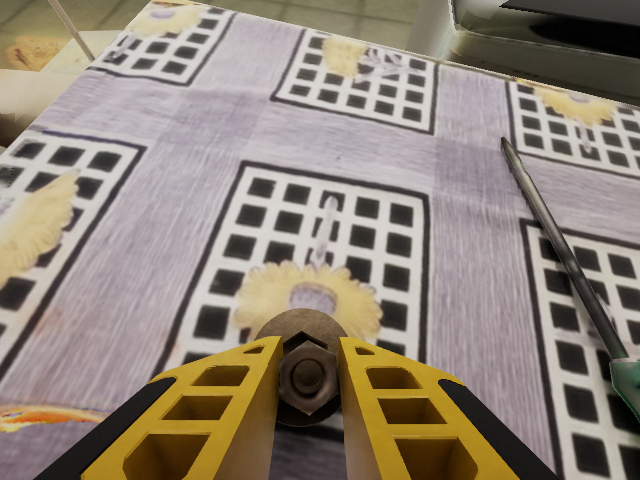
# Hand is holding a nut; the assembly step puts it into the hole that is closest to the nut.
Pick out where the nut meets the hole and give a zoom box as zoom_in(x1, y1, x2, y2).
zoom_in(220, 290, 380, 450)
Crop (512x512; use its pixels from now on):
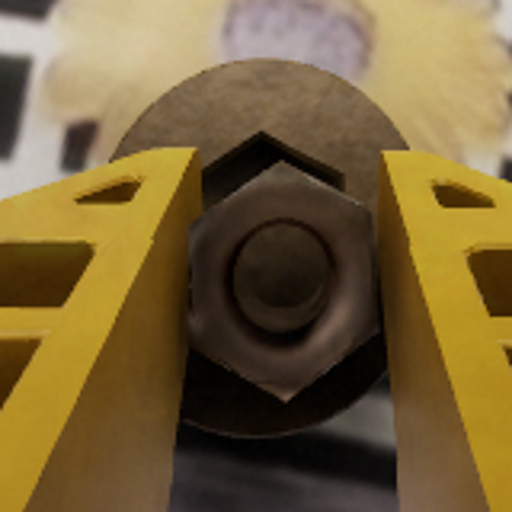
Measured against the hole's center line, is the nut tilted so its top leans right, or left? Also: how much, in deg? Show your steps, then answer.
Lower end at (284, 260)
10 mm back along its center line: (282, 274)
If it were straight, that would be at (286, 261)
The difference has a component of 4.1 px left
At about 9.96 px/mm, that's 4.1 / 9.96 = 0.4 mm
Its top leans asin(0.4 / 10) = 2° that way, so its lower end points right
Answer: 2 degrees left
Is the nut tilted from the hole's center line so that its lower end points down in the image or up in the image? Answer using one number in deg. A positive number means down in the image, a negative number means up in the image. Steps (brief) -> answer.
Lower end at (284, 260)
10 mm back along its center line: (282, 274)
If it were straight, that would be at (286, 261)
The difference has a component of 13.3 px down in the image
At about 11.13 px/mm, that's 13.3 / 11.13 = 1.2 mm
Its top leans asin(1.2 / 10) = 7° that way, so its lower end points up in the image
Answer: -7
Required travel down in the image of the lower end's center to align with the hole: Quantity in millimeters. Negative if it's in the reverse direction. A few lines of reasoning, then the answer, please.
Lower end at (284, 260), hole at (262, 231)
Gap along the axis ≈ 2.4 mm
Pushed straight in, it lands at (283, 260)
Its miss has a component of 28.9 px down in the image
Scale that way ≈ 9.68 px/mm
Offset = 28.9 / 9.68 = 3.0 mm
Answer: -3.0
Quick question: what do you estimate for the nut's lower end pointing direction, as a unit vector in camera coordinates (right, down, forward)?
[-0.02, 0.32, 0.95]
